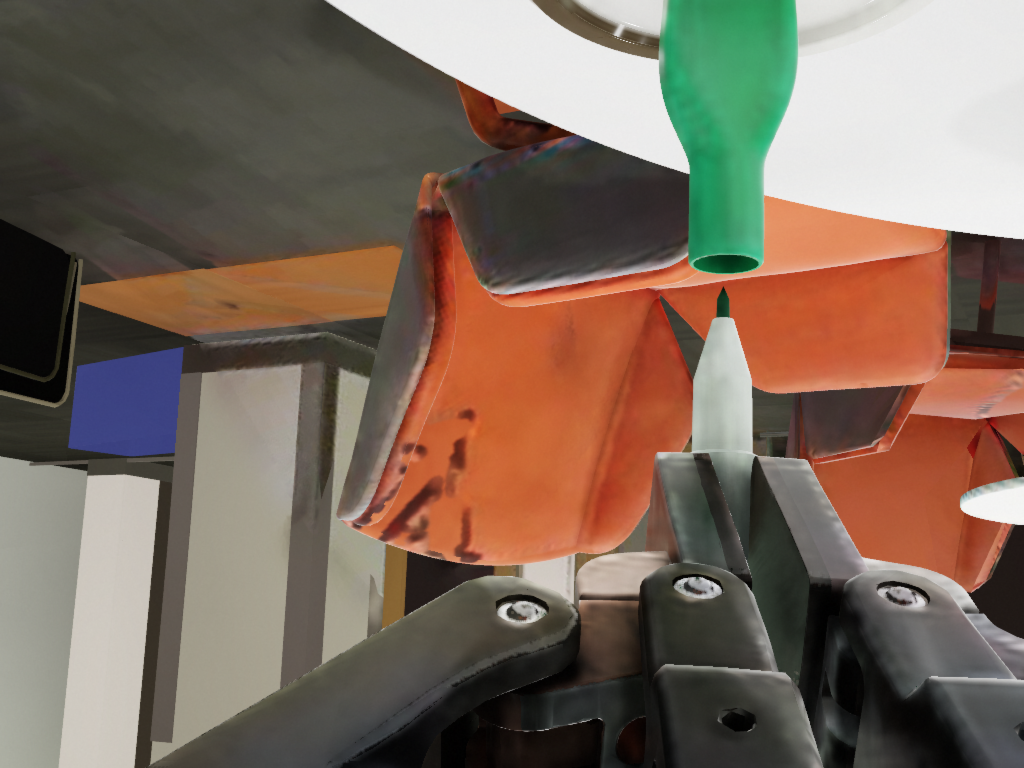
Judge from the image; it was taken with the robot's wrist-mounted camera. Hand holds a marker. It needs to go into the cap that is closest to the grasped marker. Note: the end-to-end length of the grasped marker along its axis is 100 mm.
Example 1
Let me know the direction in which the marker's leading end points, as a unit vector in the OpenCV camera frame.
[0.04, -0.98, 0.18]
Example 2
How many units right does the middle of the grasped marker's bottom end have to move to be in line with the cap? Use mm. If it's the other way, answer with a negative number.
0.3
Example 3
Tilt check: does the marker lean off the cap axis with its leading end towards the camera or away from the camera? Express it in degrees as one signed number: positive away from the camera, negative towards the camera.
-1
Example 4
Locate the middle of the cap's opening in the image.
(725, 264)
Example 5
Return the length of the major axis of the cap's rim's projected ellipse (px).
65 px
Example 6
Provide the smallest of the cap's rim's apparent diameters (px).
19 px
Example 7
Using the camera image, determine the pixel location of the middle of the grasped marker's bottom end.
(723, 285)
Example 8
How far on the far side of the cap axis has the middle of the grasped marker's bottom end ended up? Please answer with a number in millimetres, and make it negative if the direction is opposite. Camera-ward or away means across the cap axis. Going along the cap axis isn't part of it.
1.8
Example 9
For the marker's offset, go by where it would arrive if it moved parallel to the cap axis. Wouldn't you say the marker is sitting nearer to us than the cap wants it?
No
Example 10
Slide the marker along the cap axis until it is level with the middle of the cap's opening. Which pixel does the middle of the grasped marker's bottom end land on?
(723, 267)
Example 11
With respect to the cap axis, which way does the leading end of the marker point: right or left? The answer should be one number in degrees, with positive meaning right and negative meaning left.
0
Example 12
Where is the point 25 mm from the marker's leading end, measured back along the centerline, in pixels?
(721, 456)
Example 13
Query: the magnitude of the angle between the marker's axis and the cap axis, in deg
1 deg
